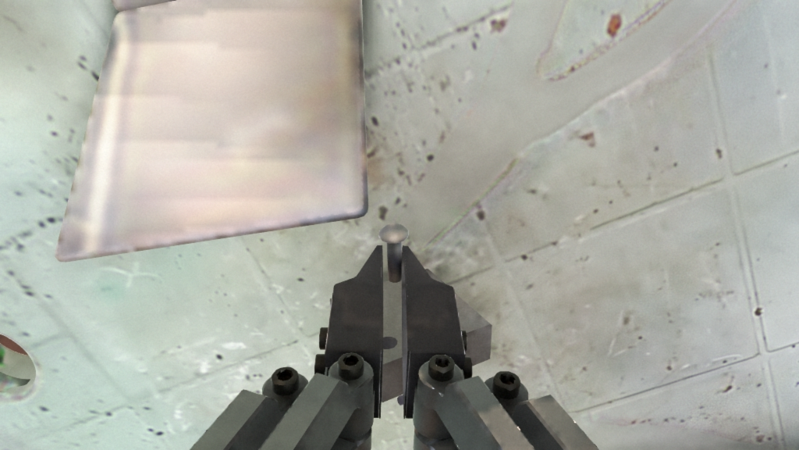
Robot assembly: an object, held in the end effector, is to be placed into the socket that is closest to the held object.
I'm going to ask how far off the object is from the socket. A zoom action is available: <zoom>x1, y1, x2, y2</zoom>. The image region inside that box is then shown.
<zoom>250, 150, 490, 390</zoom>
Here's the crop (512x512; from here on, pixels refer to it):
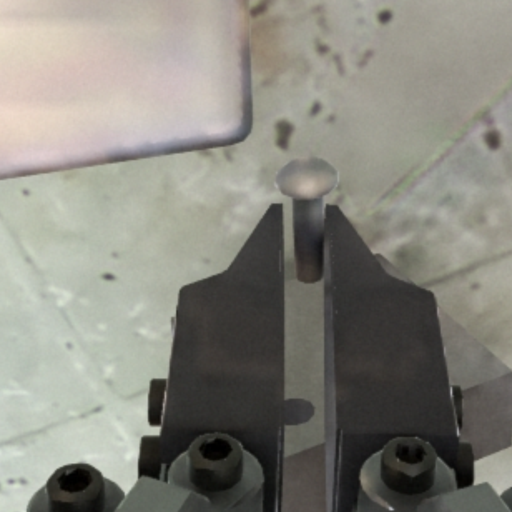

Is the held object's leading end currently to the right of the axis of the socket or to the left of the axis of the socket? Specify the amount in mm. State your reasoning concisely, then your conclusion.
Leading end at [310, 274], socket at [293, 411]
Gap along the axis ≈ 27.4 mm
Pushed straight in, it lands at [315, 416]
Its miss has a component of 21.9 px right
Scale that way ≈ 6.11 px/mm
Offset = 21.9 / 6.11 = 3.6 mm
Answer: Right, 3.6 mm

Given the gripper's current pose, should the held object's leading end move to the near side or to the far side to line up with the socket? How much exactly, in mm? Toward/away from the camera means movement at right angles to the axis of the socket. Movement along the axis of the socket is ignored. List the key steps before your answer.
Leading end at [310, 274], socket at [293, 411]
Gap along the axis ≈ 27.4 mm
Pushed straight in, it lands at [315, 416]
Its miss has a component of 6.3 px to the near side
Scale that way ≈ 3.92 px/mm
Offset = 6.3 / 3.92 = 1.6 mm
Answer: Far side, 1.6 mm

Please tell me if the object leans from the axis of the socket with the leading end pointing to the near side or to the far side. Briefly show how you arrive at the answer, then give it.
Leading end at [310, 274]
20 mm back along its center line: [307, 167]
If it were straight, that would be at [305, 156]
The difference has a component of 9.6 px to the near side
At about 3.16 px/mm, that's 9.6 / 3.16 = 3.0 mm
Its rear end leans asin(3.0 / 20) = 9° that way, so its leading end points to the far side
Answer: Far side
